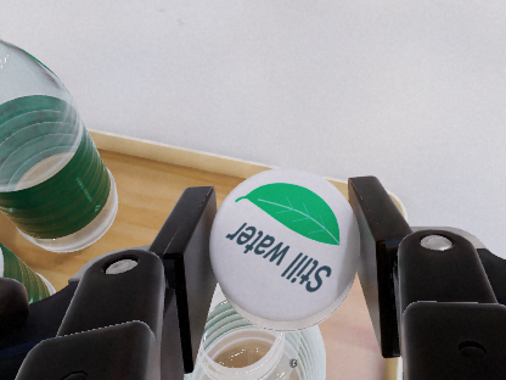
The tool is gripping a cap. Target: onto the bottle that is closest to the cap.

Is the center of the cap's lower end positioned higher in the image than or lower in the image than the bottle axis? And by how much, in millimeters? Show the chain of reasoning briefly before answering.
Leading end at [286, 254], bottle at [238, 320]
Gap along the axis ≈ 25.2 mm
Pushed straight on, it lands at [282, 286]
Its miss has a component of 35.2 px up in the image
Scale that way ≈ 3.95 px/mm
Offset = 35.2 / 3.95 = 8.9 mm
Final answer: higher, 8.9 mm

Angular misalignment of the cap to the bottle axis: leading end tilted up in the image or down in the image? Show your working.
Leading end at [286, 254]
10 mm back along its center line: [285, 243]
If it were straight, that would be at [288, 239]
The difference has a component of 4.6 px down in the image
At about 4.52 px/mm, that's 4.6 / 4.52 = 1.0 mm
Its back end leans asin(1.0 / 10) = 6° that way, so its leading end points up in the image
Final answer: up
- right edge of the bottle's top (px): [286, 321]
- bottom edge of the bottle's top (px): [234, 377]
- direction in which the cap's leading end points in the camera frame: [0.00, 0.53, 0.85]
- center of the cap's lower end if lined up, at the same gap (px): [234, 293]
